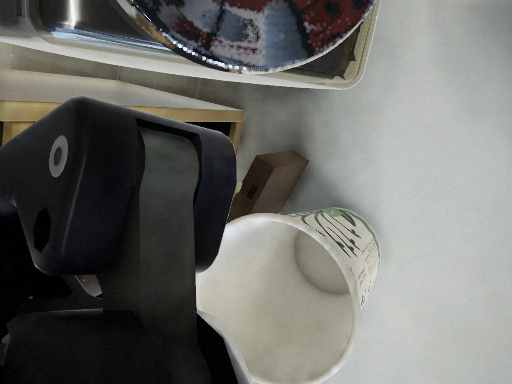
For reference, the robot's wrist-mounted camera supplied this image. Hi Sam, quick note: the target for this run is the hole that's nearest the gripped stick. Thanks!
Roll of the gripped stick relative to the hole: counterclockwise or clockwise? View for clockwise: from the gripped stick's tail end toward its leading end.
Counterclockwise

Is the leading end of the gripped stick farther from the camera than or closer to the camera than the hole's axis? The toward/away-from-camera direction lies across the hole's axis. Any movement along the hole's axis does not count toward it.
Closer

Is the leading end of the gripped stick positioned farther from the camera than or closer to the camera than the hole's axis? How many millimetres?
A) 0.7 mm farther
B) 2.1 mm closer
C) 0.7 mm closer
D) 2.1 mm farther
B

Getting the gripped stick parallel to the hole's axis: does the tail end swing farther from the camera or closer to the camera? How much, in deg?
Can't tell exactly from this view: probably between 20° closer and 26° farther. I'd look again from closer, or from another side.

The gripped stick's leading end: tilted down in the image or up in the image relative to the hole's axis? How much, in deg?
Hard to tell from this view: somewhere between 13° up and 33° down. A closer look or another angle would help.

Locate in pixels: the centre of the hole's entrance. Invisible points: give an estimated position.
x=252, y=191

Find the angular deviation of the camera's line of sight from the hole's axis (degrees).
27°

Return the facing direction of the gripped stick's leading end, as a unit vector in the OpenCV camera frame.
[0.44, -0.12, 0.89]

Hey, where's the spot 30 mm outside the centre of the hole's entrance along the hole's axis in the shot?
x=228, y=198

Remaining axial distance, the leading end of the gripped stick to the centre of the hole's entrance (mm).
16.7 mm

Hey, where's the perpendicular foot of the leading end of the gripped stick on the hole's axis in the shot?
x=239, y=195

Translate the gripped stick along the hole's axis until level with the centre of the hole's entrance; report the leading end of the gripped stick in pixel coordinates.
x=253, y=183
